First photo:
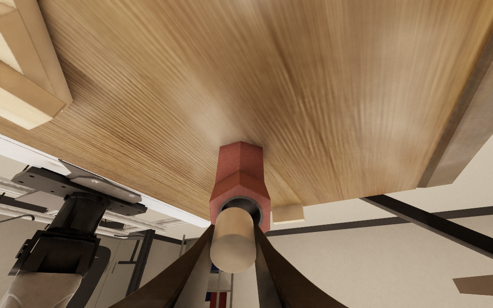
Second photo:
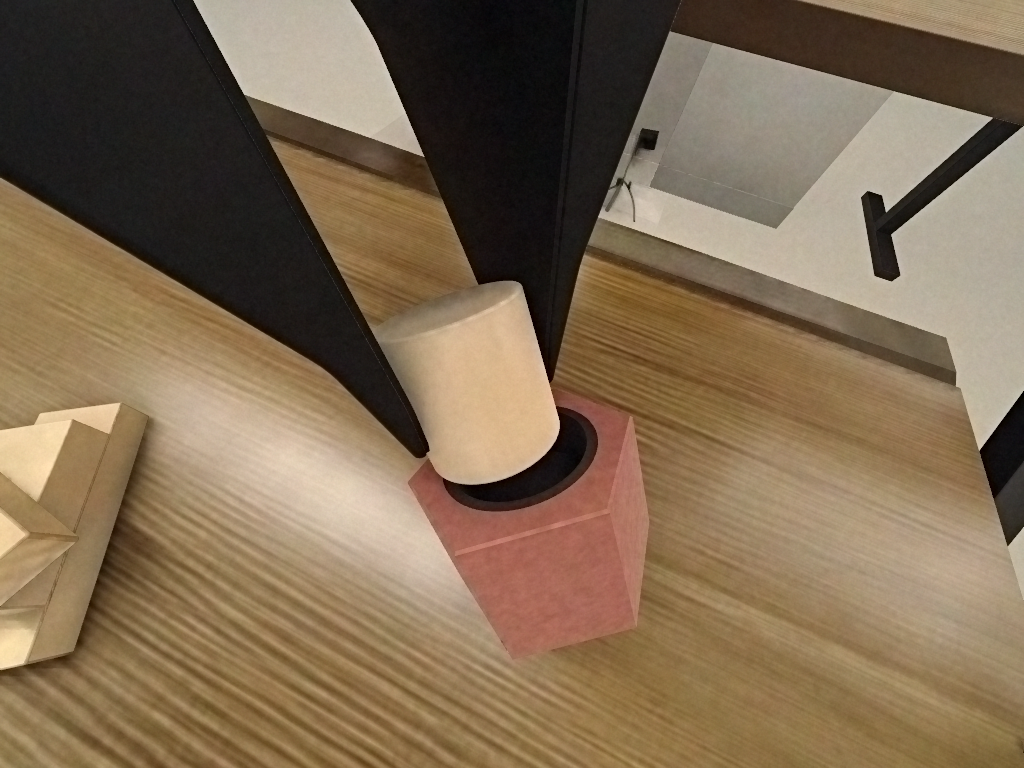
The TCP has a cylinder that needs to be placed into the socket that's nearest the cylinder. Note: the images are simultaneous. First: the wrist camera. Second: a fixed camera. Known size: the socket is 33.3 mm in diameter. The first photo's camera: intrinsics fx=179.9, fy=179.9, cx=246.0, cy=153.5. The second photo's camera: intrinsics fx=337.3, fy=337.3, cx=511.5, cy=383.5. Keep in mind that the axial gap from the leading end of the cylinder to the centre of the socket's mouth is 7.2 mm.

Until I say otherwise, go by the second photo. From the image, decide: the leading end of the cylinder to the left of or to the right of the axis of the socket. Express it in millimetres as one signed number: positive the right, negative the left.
-3.9
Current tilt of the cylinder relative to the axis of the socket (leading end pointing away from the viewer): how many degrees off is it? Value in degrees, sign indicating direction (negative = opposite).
1
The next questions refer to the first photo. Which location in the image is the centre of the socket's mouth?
(240, 216)
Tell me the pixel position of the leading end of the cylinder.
(234, 223)
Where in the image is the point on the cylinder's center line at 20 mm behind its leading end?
(233, 242)
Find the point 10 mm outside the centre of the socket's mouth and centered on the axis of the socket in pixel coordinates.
(240, 224)
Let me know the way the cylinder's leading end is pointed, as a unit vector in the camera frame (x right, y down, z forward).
[-0.03, -0.25, 0.97]
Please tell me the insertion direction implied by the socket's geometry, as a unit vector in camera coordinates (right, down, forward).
[-0.04, -0.24, 0.97]
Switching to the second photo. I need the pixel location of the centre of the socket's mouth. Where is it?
(517, 448)
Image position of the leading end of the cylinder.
(495, 437)
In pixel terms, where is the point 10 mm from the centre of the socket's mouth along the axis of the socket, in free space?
(505, 414)
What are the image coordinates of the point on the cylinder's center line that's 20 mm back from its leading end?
(463, 357)
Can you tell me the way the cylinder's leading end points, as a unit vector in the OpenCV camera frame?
[0.29, 0.85, 0.44]
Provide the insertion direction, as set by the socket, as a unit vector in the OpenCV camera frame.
[0.28, 0.86, 0.43]
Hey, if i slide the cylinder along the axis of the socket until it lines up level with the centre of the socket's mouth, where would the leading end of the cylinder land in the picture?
(504, 461)
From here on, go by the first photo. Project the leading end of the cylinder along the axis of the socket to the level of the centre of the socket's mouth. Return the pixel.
(234, 218)
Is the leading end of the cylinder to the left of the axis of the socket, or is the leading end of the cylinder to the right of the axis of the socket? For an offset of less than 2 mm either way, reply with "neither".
left
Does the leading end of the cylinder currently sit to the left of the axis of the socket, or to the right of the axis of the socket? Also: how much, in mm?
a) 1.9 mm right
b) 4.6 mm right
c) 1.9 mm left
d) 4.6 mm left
d
